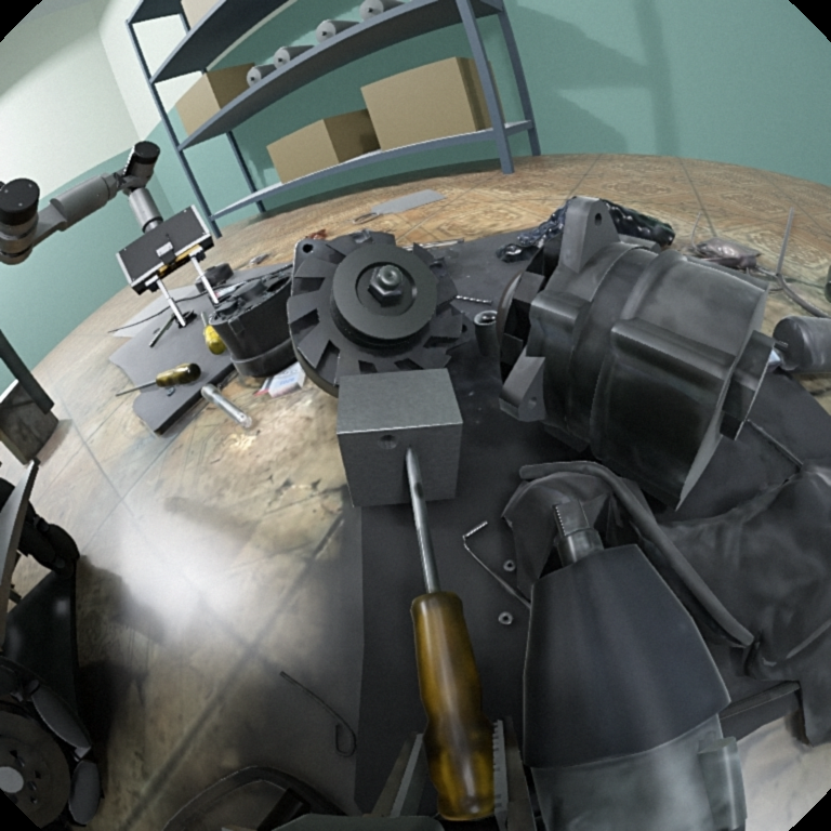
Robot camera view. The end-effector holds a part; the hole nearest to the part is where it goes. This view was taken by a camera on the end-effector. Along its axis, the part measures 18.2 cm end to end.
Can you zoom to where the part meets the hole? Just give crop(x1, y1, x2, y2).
crop(350, 410, 460, 520)
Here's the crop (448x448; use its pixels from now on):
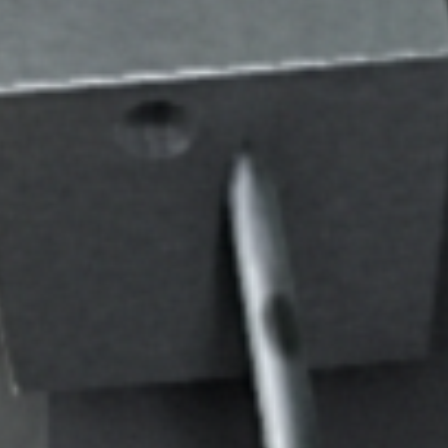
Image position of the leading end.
(244, 143)
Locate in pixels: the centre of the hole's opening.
(156, 130)
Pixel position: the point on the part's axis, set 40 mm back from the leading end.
(285, 394)
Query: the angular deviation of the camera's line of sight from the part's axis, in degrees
50.0 degrees
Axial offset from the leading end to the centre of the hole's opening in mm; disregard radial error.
2.1 mm
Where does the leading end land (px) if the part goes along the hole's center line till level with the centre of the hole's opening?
(242, 132)
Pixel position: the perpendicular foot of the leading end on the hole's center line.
(157, 141)
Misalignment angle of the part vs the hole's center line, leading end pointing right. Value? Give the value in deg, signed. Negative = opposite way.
-1.4
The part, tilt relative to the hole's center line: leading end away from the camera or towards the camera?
Towards
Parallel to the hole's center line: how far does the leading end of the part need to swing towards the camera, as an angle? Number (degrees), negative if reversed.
-3.7
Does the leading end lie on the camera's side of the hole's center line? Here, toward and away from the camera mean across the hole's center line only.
No
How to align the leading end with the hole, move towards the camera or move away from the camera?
Towards
